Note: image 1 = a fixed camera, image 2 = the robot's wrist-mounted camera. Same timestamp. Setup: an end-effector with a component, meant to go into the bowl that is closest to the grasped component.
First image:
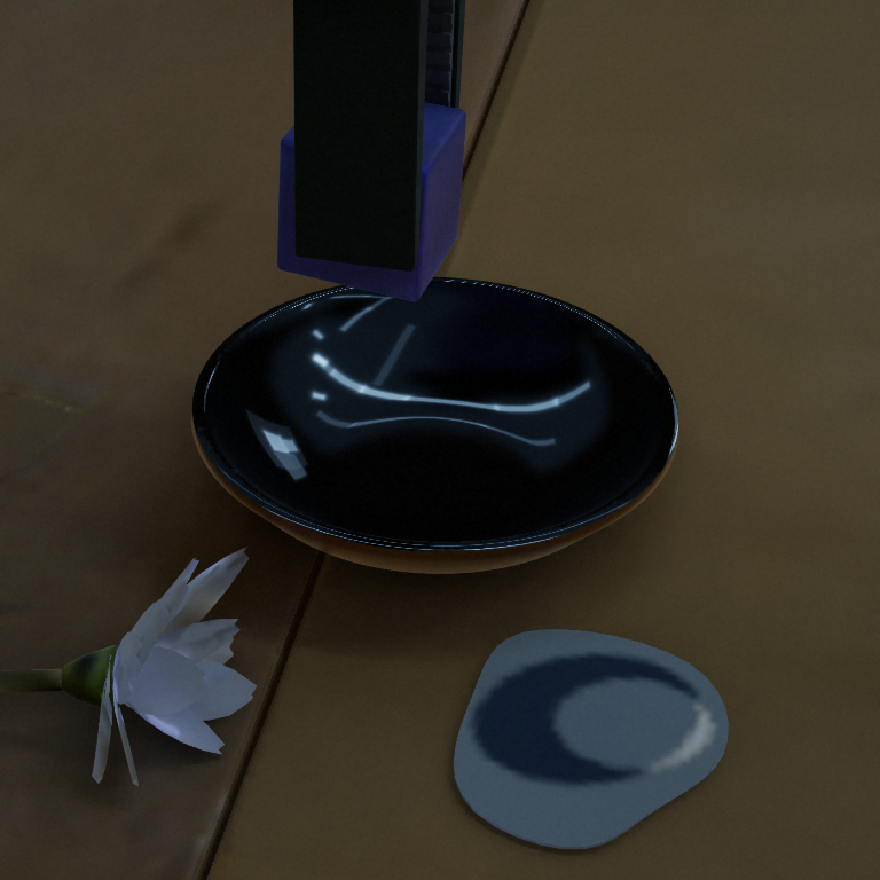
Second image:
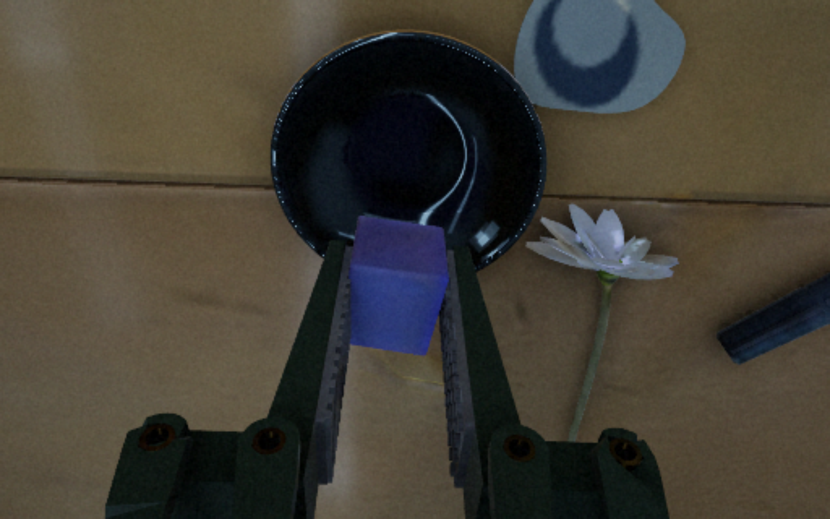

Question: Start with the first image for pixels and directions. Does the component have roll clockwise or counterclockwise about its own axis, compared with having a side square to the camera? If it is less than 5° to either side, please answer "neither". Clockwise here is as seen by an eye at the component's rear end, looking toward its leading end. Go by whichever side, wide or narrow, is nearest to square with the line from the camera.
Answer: clockwise
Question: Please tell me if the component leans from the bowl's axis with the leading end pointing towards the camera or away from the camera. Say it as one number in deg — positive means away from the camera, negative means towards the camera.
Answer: -0.6
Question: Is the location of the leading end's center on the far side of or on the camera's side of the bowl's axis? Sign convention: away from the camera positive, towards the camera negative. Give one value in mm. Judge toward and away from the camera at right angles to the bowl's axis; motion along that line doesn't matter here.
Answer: +8
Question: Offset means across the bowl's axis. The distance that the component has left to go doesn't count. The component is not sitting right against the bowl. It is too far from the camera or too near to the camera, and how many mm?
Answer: Too far from the camera, by 8 mm.
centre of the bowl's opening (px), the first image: [436, 401]
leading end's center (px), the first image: [371, 255]
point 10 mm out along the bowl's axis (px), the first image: [438, 361]
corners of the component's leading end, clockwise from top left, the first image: [327, 208], [464, 240], [417, 304], [275, 271]
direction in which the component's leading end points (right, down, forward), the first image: [-0.05, 0.82, 0.56]
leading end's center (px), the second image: [393, 257]
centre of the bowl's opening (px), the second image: [409, 177]
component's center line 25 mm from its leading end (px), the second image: [391, 302]
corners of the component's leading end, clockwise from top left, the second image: [359, 211], [444, 226], [423, 299], [345, 286]
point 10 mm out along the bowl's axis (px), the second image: [410, 189]
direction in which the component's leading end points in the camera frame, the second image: [-0.01, -0.54, 0.84]
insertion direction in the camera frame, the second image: [-0.02, -0.54, 0.84]
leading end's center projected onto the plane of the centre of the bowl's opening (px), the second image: [393, 215]
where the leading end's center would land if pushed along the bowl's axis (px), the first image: [366, 376]
